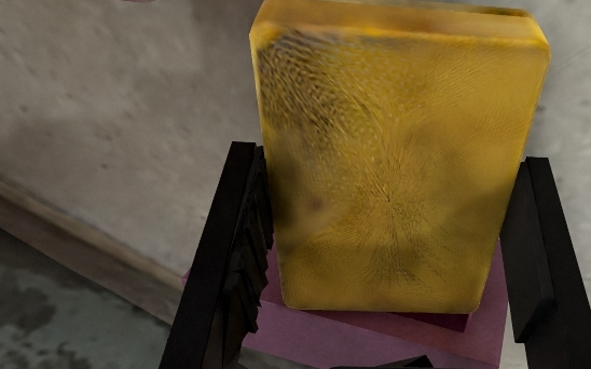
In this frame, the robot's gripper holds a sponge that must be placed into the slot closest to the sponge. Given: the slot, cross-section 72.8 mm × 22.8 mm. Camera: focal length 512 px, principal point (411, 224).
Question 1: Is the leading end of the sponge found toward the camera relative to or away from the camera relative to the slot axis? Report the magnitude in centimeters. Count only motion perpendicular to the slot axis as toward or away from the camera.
0.3 cm toward

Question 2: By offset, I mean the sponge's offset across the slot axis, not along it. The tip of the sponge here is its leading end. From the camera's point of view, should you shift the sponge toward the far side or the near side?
The far side

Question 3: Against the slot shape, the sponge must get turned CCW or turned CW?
CW

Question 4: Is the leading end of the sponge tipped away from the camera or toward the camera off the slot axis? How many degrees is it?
0°

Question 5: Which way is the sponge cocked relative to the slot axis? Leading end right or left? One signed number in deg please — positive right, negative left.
+1
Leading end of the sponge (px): (382, 290)
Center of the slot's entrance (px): (382, 286)
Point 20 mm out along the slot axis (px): (385, 251)
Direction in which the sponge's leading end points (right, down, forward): [-0.09, 0.73, 0.68]
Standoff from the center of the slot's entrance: 0.1 cm
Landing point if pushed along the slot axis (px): (381, 292)
